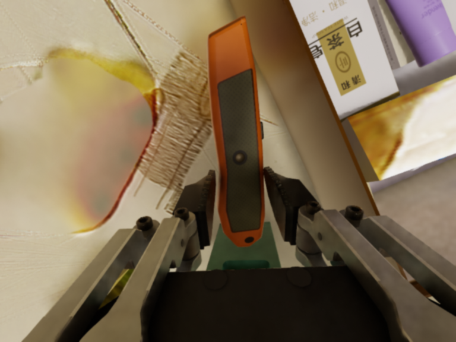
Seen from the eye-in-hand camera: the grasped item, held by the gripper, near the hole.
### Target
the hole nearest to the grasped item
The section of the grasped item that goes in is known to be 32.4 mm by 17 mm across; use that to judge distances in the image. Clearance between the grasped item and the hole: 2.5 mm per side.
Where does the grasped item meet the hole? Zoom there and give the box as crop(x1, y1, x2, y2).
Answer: crop(60, 30, 330, 300)
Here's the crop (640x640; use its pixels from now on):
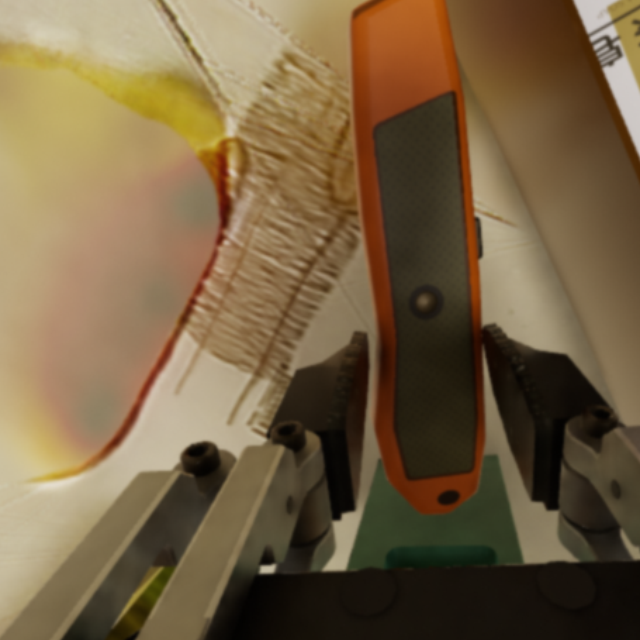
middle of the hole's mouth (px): [440, 567]
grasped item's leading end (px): [436, 503]
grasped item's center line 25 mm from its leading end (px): [430, 435]
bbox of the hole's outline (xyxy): [381, 545, 500, 593]
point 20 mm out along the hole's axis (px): [436, 512]
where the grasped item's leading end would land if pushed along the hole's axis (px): [440, 555]
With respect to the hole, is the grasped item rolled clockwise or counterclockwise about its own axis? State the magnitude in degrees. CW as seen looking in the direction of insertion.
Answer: counterclockwise, 15 degrees
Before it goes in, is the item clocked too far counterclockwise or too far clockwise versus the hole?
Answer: counterclockwise
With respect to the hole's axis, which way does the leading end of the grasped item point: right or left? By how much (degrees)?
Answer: 0 degrees
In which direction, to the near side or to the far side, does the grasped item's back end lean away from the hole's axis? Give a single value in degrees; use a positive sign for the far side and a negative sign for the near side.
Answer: -6
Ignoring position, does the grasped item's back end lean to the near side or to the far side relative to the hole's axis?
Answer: near side
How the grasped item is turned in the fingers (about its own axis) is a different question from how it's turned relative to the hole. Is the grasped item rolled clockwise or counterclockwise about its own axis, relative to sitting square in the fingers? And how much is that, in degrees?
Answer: counterclockwise, 10 degrees
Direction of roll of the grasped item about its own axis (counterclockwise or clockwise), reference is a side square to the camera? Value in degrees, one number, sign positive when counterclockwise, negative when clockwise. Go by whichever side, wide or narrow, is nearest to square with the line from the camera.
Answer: 11
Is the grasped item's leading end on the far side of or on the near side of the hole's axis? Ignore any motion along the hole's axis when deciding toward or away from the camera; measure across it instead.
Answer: far side
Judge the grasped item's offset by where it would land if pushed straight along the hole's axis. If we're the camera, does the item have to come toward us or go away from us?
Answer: toward us
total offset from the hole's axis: 6 mm
